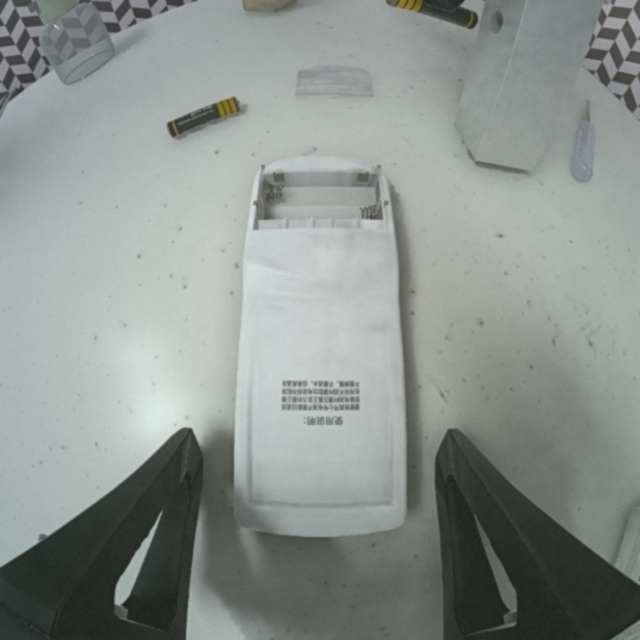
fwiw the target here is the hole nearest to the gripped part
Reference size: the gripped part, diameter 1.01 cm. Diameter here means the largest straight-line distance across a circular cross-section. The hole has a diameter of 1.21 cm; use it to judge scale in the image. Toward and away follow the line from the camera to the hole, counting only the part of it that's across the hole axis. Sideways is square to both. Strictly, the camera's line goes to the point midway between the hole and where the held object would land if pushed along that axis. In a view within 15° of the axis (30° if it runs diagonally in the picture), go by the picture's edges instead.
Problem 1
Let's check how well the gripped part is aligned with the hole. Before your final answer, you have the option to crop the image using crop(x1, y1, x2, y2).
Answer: crop(380, 0, 540, 160)
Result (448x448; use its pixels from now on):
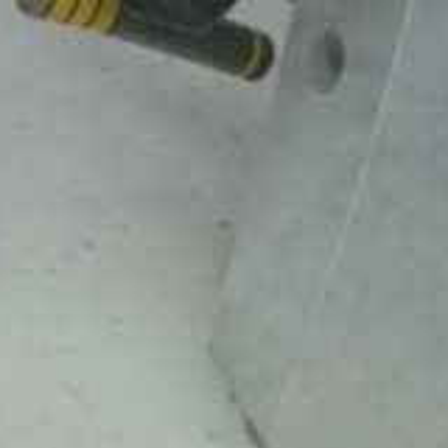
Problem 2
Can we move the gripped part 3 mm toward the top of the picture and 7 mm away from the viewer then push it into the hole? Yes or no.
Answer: No. That move goes the wrong way. Tilt the gripped part's back end 6 degrees toward the bottom of the picture and 14 degrees away from the viewer, pivoting on its leading end. Move the gripped part 3 mm toward the top of the picture and 7 mm toward the viewer. Then slide it straight in.
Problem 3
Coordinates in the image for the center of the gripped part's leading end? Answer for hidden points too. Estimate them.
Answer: [259, 58]
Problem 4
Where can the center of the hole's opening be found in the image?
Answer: [326, 62]
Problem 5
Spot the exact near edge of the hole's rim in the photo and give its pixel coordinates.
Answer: [343, 67]
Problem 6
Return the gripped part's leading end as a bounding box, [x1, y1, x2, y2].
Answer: [241, 33, 279, 84]
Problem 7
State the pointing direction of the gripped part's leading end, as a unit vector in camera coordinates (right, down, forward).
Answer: [0.96, -0.15, 0.22]
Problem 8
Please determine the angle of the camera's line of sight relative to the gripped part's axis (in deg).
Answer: 53 degrees
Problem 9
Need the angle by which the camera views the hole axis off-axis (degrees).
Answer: 63 degrees
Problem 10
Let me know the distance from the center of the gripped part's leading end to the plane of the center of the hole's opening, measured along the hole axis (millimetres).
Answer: 9 mm
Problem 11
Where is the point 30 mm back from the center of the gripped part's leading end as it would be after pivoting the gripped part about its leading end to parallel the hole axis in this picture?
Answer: [85, 22]
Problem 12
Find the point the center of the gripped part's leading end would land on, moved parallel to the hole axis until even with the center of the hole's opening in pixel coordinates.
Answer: [305, 71]
